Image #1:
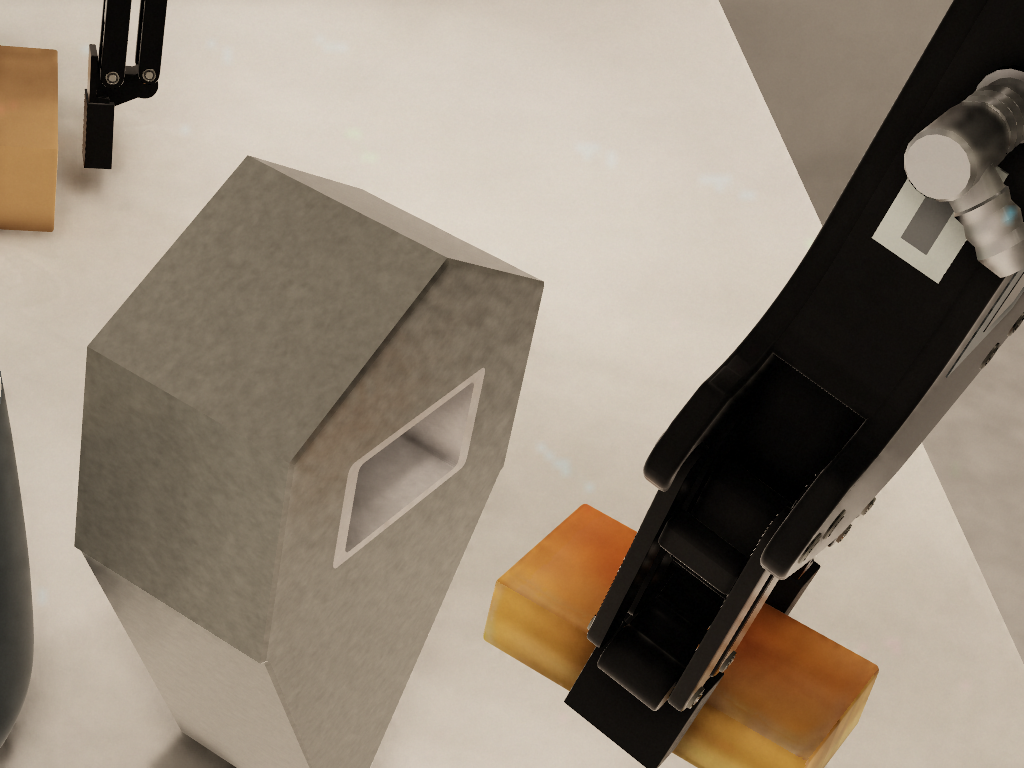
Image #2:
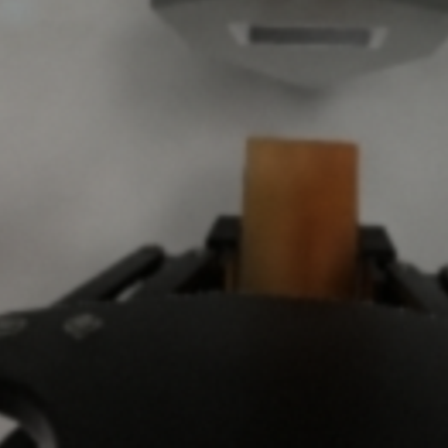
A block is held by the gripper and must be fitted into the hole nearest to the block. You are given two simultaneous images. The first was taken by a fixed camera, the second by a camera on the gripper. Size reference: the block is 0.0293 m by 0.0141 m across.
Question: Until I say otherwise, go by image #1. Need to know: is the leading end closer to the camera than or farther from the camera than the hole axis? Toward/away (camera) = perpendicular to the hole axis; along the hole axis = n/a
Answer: Farther
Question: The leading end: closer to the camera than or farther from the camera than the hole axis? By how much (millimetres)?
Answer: Farther, 4.0 mm
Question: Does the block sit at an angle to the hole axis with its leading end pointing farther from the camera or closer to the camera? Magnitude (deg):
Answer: Closer, 0.3°
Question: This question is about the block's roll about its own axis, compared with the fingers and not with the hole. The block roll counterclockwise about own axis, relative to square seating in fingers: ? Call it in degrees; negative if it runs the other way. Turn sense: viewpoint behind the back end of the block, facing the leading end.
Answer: 1.2
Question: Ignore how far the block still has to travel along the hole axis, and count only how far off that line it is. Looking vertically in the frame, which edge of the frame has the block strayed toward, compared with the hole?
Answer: The bottom edge
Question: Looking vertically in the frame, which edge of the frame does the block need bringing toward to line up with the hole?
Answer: The top edge
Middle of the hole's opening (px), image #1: (411, 465)
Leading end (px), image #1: (532, 568)
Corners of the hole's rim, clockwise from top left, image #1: (359, 466), (475, 379), (457, 465), (344, 555)
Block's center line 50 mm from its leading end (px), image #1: (785, 713)
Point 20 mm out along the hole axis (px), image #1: (504, 518)
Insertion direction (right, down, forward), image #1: [-0.82, -0.44, 0.36]
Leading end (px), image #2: (302, 140)
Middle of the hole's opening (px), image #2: (307, 36)
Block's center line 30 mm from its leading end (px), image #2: (298, 260)
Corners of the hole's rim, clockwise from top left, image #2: (238, 25), (375, 28), (368, 47), (248, 43)
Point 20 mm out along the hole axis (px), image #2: (304, 109)
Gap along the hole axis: 27.6 mm
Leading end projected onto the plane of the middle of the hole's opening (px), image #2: (305, 42)
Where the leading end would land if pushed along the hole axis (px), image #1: (404, 495)
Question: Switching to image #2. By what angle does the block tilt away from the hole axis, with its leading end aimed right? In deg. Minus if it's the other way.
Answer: -0.1
